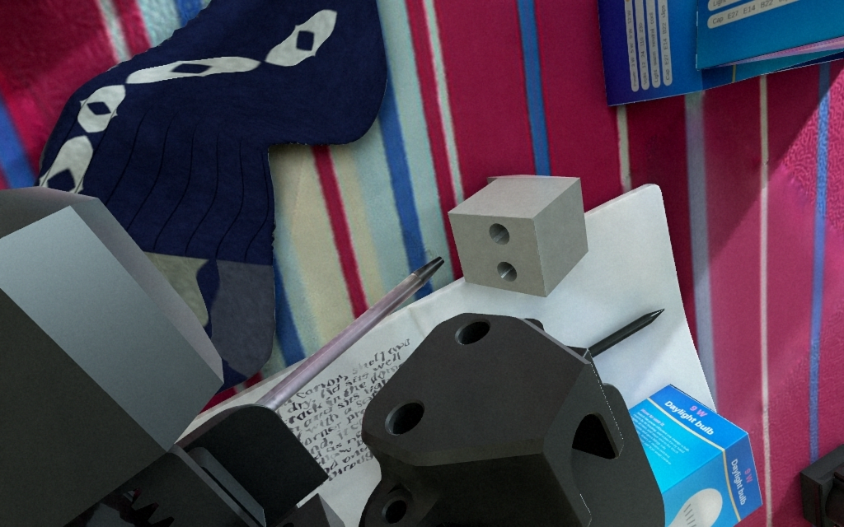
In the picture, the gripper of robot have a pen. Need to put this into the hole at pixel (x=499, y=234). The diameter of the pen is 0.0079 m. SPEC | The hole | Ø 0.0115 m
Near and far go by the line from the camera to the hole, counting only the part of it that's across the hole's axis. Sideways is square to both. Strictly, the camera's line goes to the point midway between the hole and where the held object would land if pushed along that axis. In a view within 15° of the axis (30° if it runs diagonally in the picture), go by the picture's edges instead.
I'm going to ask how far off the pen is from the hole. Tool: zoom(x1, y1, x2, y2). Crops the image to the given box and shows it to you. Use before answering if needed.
zoom(370, 180, 530, 340)
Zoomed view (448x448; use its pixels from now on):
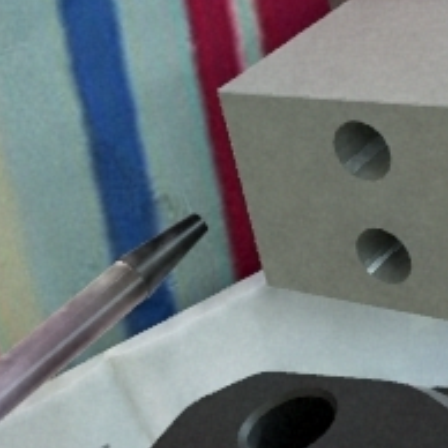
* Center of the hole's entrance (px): (361, 151)
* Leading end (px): (203, 219)
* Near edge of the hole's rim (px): (382, 135)
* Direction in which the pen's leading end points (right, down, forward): [0.70, -0.57, 0.42]
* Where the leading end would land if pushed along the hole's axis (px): (295, 147)
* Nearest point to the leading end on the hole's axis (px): (270, 226)
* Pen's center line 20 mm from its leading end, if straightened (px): (125, 280)
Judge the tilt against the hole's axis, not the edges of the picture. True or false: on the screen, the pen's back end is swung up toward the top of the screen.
False
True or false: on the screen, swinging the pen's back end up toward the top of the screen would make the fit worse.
False
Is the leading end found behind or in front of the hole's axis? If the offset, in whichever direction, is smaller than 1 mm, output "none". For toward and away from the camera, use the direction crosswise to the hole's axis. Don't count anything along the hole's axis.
Behind
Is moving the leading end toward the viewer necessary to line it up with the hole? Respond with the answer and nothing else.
Yes
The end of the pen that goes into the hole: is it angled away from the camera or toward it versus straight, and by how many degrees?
Toward the camera, 11°
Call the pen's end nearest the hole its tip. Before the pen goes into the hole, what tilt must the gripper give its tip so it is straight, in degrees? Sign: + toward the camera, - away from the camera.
-11°
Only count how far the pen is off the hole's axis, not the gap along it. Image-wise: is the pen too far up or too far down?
Too far up
